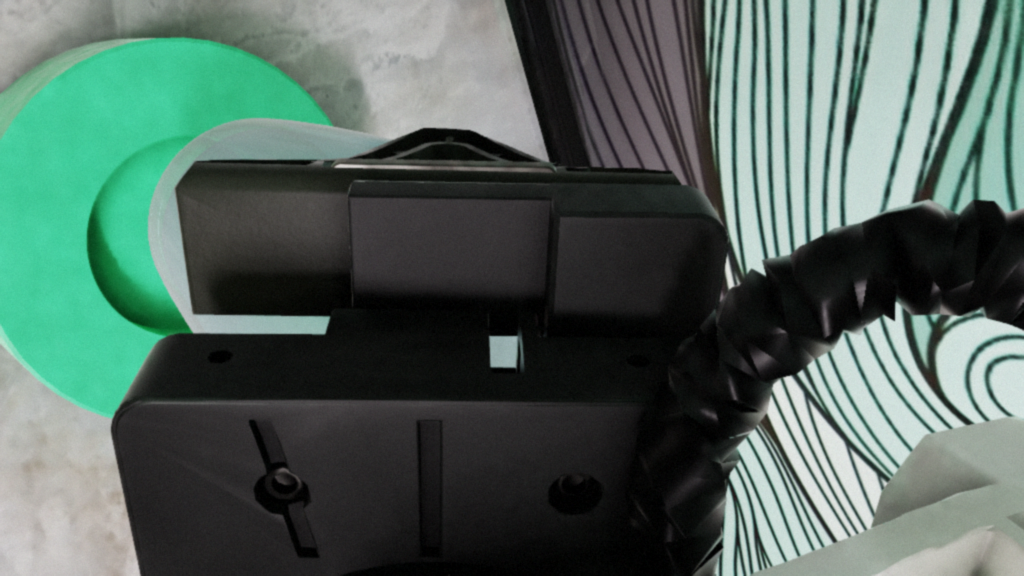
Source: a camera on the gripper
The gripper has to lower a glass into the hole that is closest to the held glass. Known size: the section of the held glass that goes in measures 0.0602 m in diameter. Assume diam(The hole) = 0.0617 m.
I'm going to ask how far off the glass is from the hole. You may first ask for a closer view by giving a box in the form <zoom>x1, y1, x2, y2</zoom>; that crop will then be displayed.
<zoom>0, 0, 480, 480</zoom>
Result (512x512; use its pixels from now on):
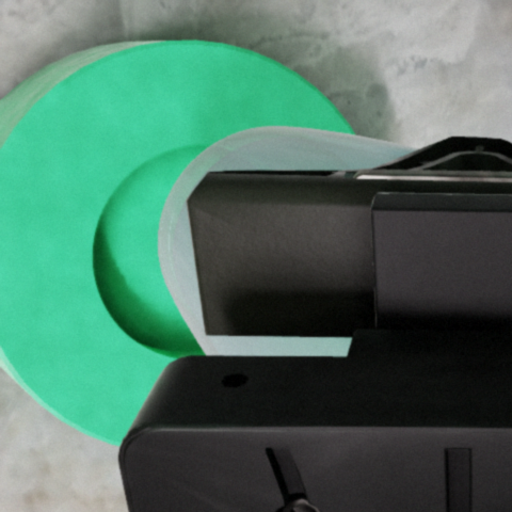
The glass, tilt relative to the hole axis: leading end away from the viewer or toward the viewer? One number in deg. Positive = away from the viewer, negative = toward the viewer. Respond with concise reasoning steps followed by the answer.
Leading end at (263, 231)
10 mm back along its center line: (281, 243)
If it were straight, that would be at (280, 236)
The difference has a component of 3.2 px away from the viewer
At about 3.64 px/mm, that's 3.2 / 3.64 = 0.9 mm
Its back end leans asin(0.9 / 10) = 5° that way, so its leading end points toward the viewer
=> -5
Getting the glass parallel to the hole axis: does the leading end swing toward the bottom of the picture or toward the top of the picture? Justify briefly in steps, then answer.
Leading end at (263, 231)
10 mm back along its center line: (281, 243)
If it were straight, that would be at (280, 236)
The difference has a component of 6.0 px toward the bottom of the picture
At about 3.94 px/mm, that's 6.0 / 3.94 = 1.5 mm
Its back end leans asin(1.5 / 10) = 9° that way, so its leading end points toward the top of the picture
=> Down
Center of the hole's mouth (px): (206, 254)
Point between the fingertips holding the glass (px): (478, 345)
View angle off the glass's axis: 32 degrees
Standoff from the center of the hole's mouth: 30.4 mm
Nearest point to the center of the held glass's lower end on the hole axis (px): (253, 271)
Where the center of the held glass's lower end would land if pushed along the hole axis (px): (216, 217)
